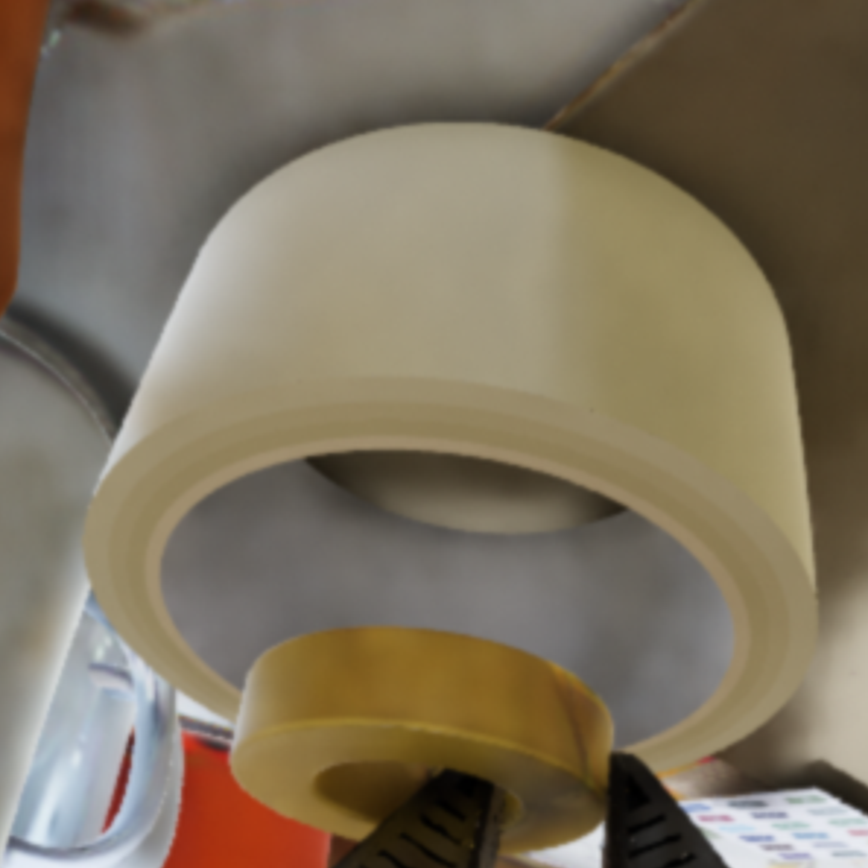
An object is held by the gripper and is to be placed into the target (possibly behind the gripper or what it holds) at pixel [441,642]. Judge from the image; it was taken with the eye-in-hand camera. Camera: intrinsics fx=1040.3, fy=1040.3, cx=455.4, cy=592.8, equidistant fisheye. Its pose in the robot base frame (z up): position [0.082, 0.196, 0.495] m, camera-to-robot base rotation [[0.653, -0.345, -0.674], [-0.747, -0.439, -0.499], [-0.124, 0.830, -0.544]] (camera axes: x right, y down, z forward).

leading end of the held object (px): (428, 712)
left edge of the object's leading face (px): (248, 685)
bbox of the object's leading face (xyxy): [247, 623, 613, 778]
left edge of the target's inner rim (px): (161, 598)
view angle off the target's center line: 60°
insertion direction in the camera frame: [0.12, -0.83, 0.54]
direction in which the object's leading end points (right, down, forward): [0.12, -0.86, 0.50]
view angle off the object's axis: 67°

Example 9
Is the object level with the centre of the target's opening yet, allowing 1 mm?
no
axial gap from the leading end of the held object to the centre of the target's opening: 0.0097 m
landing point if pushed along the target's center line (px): (438, 648)
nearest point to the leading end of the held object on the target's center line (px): (431, 707)

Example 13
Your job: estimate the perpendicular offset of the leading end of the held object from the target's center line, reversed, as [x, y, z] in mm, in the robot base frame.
[1.4, 0.7, 0.0]

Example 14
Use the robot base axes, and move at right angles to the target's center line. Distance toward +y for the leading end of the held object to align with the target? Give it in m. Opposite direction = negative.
+0.0007

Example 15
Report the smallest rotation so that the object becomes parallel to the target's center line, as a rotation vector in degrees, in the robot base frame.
[-2, 2, 0]

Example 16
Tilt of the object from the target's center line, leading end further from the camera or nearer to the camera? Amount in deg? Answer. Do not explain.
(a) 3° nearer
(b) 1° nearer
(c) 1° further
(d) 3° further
a

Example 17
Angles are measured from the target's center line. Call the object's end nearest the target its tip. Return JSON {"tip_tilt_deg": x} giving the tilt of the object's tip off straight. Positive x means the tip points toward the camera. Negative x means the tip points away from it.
{"tip_tilt_deg": 3}

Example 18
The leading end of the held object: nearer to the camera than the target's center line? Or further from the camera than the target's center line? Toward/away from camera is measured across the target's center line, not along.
further

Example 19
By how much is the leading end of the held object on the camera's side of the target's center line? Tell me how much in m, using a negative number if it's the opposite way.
-0.0016
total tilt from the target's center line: 3°
